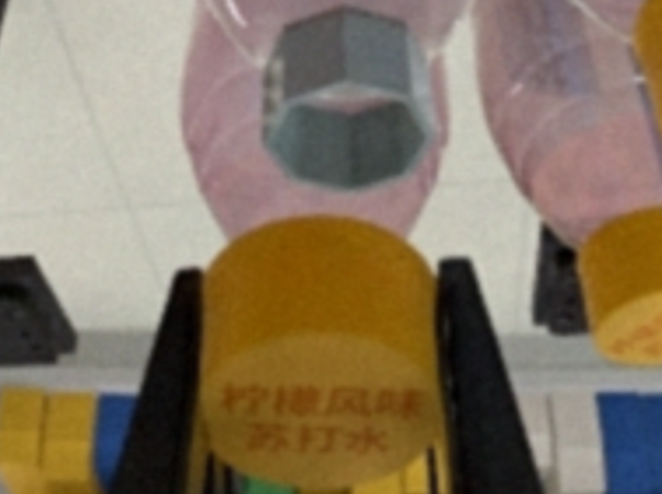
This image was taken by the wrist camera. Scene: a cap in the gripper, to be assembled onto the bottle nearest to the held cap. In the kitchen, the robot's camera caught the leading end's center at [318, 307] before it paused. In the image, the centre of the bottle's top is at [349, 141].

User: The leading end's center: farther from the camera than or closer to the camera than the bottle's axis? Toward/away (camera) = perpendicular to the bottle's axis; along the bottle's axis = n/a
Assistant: Closer

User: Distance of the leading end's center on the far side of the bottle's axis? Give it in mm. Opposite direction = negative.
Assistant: -2.4

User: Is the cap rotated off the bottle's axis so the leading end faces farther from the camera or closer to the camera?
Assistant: Farther

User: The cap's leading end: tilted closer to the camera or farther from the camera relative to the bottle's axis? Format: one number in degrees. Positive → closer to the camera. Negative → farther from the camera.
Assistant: -13.1
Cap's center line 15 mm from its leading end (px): [320, 396]
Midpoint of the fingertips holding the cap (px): [317, 292]
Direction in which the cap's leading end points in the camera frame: [0.00, -0.65, 0.76]
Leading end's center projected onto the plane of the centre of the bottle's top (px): [316, 131]
